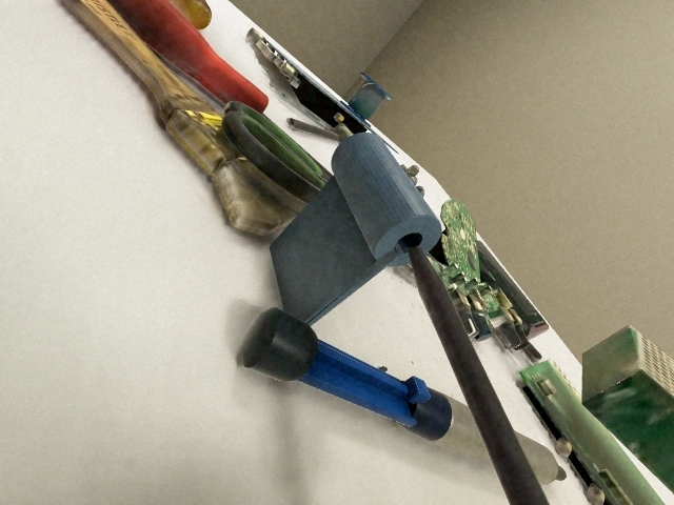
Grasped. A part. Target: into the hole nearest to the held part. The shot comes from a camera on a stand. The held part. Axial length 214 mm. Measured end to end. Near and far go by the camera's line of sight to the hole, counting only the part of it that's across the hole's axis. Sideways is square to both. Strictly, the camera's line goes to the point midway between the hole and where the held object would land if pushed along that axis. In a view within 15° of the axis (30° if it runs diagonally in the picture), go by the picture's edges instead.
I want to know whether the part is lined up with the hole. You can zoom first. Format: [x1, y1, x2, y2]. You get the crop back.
[370, 220, 480, 330]
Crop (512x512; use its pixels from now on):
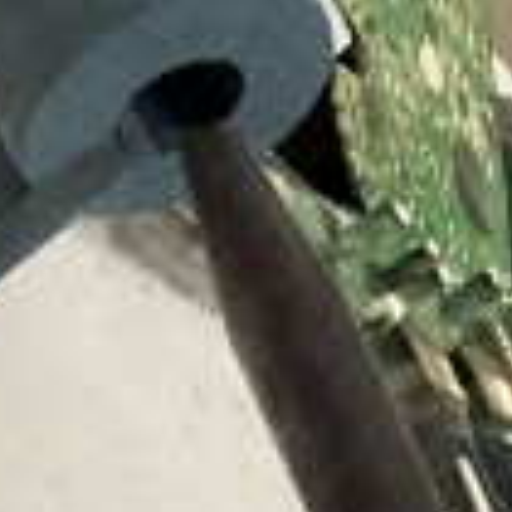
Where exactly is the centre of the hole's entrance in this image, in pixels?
[179, 109]
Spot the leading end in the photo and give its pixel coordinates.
[204, 134]
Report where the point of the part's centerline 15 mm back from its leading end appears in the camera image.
[298, 360]
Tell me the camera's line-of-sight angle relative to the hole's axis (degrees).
57 deg
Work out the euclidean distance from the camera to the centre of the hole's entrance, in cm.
9.1 cm
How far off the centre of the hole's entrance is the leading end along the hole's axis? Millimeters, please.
2 mm
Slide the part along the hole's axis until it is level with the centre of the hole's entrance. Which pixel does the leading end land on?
[187, 105]
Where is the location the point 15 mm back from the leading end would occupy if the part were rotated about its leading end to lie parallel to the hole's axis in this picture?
[332, 349]
